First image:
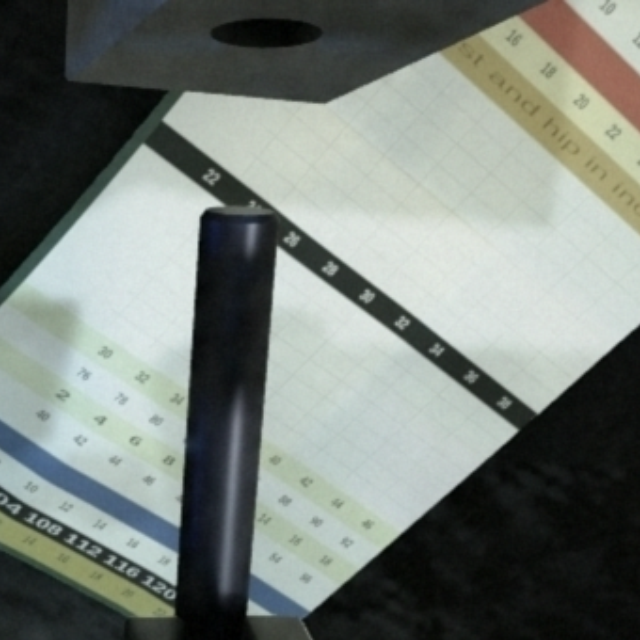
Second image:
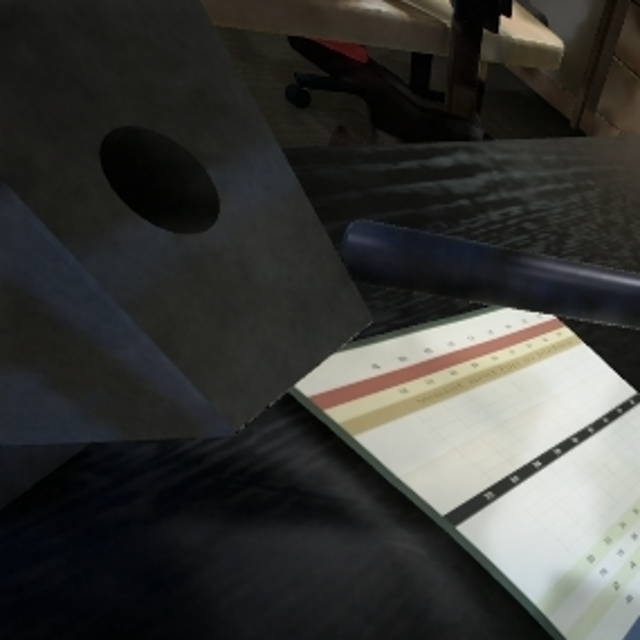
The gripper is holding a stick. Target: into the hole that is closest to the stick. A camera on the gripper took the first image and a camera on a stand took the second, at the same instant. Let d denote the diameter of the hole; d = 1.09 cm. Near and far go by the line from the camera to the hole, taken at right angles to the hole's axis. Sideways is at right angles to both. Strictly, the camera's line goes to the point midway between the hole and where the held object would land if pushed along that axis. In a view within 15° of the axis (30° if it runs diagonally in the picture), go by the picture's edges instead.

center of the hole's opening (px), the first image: [266, 33]
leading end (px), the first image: [240, 210]
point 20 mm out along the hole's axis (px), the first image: [255, 241]
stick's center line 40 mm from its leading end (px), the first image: [213, 568]
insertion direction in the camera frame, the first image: [0.04, -1.00, -0.08]
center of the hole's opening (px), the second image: [166, 183]
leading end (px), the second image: [357, 251]
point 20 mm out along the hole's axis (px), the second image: [349, 181]
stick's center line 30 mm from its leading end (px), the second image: [594, 293]
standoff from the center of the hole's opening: 15.8 mm
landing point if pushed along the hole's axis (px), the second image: [230, 253]
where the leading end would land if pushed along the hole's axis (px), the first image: [247, 55]
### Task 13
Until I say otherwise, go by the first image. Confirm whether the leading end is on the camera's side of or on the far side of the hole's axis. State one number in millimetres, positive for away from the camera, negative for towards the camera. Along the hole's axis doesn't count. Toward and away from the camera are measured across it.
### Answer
8.5
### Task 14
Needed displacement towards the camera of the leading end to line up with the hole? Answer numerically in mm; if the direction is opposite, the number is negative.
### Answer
8.5
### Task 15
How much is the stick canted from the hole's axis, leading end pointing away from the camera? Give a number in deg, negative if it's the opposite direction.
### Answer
-15.2
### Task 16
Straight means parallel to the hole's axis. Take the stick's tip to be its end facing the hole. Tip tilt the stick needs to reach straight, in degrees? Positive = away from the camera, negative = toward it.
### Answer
+15.2°
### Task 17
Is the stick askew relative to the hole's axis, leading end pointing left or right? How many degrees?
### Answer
right, 1.4°
